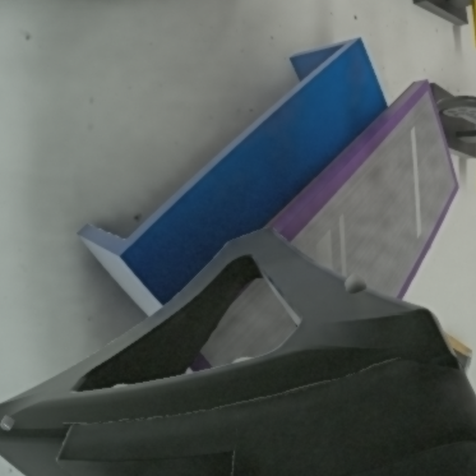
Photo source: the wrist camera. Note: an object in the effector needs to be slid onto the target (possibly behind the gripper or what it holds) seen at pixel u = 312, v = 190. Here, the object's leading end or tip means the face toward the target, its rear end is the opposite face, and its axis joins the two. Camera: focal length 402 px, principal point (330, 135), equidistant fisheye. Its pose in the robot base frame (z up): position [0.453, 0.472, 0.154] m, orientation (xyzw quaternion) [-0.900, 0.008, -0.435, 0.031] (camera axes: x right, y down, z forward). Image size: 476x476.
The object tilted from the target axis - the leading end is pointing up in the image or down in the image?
down

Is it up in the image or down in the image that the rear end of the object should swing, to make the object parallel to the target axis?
down

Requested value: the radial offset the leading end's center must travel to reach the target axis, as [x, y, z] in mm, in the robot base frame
[-12.2, 18.9, 0.0]

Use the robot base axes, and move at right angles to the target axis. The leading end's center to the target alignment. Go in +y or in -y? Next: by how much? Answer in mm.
+y, 18.9 mm

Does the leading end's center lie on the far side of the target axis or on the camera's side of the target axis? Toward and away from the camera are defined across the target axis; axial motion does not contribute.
far side

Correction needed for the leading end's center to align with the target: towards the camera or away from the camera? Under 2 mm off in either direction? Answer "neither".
towards

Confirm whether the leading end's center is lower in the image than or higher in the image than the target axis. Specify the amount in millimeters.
lower, 16.4 mm

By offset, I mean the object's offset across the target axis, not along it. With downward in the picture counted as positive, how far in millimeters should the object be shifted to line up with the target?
-16.4 mm

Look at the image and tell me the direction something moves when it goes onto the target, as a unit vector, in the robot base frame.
[0.00, 0.00, -1.00]

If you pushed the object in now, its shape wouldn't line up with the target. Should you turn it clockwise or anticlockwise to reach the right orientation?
Turn it anticlockwise.

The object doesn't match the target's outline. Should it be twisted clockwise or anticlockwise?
anticlockwise

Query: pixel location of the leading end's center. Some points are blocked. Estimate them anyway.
(362, 234)

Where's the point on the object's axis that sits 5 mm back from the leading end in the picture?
(373, 234)

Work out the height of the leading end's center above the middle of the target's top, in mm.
15.4 mm

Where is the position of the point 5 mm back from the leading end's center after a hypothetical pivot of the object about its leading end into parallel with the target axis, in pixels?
(372, 235)

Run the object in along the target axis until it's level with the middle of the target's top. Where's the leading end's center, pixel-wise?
(333, 231)
